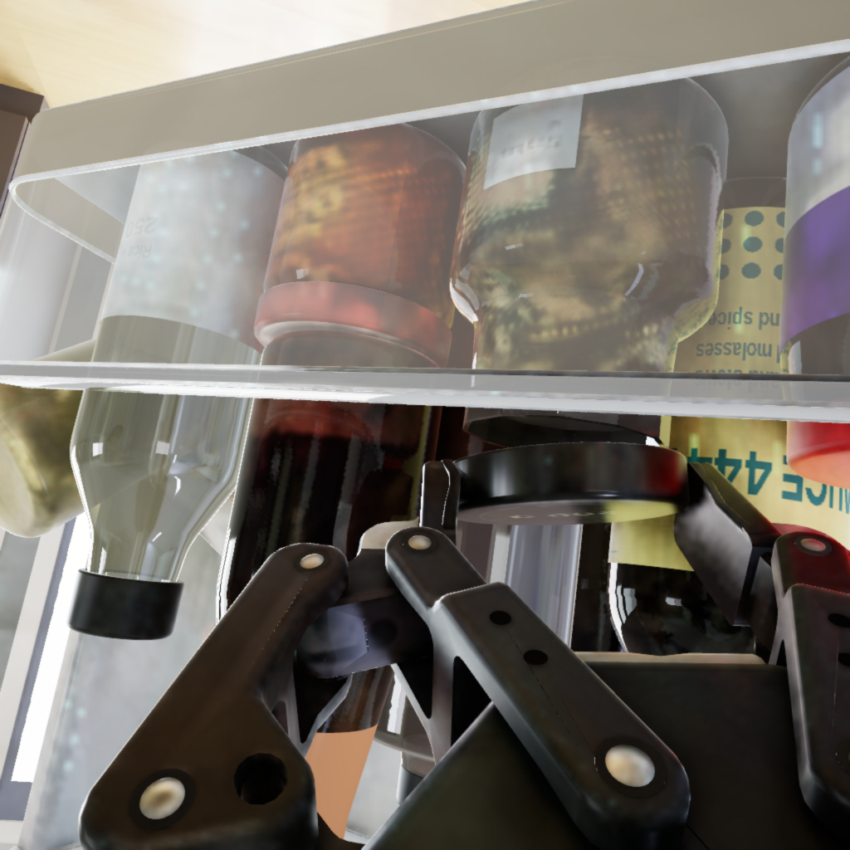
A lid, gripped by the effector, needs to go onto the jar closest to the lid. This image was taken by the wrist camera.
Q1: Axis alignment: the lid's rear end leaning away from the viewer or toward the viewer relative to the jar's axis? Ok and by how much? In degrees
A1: 1° toward
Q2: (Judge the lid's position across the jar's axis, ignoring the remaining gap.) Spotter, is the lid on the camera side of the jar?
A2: Yes
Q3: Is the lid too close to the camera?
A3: Yes.
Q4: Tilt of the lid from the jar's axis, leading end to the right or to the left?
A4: Left
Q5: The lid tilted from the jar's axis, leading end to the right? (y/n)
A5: No
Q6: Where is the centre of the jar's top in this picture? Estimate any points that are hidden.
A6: [561, 440]
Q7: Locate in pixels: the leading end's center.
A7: [561, 466]
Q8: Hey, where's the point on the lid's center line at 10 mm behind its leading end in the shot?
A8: [563, 506]
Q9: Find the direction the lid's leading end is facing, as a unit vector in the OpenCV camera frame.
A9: [-0.01, -0.97, 0.24]
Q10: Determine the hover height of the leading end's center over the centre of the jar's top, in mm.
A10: 7.4
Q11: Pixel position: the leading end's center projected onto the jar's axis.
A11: [557, 469]
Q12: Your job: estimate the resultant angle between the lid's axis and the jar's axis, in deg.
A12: 10
